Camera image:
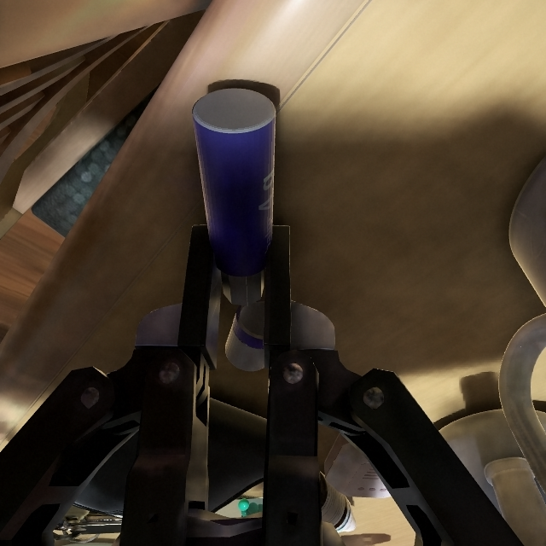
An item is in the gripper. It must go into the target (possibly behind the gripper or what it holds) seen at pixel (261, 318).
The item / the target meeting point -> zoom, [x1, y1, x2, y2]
[120, 140, 370, 390]
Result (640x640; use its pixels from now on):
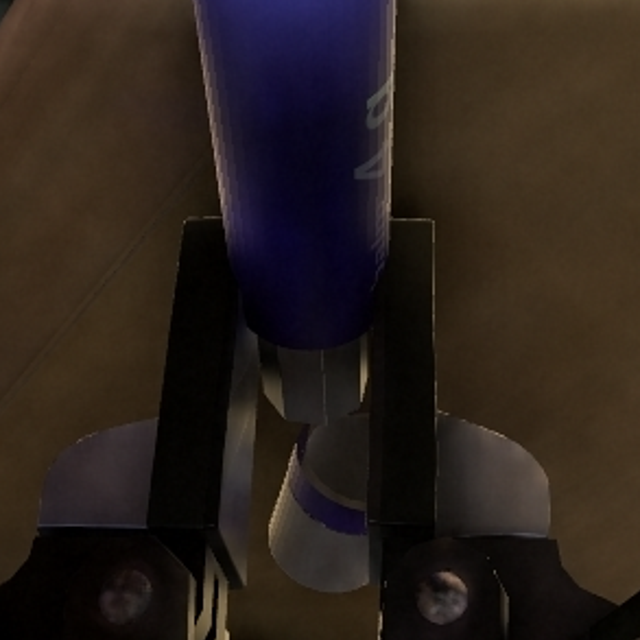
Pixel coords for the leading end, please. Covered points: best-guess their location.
[316, 383]
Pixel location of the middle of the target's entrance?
[360, 457]
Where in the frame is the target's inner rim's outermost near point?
[346, 498]
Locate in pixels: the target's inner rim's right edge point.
[412, 477]
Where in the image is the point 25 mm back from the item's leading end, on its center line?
[309, 249]
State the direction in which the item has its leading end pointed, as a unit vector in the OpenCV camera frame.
[-0.03, 0.63, 0.77]
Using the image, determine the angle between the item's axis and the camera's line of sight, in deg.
37
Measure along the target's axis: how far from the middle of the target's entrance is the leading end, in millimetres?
10 mm
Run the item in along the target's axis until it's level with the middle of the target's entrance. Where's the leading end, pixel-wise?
[298, 433]
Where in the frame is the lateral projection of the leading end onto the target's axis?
[380, 408]
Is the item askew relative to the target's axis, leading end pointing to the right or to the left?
Right
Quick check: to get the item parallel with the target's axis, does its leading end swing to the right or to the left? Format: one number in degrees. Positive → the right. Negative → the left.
-12
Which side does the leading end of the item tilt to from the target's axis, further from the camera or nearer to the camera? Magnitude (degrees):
11° further
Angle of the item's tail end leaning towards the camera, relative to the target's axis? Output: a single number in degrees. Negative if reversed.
11
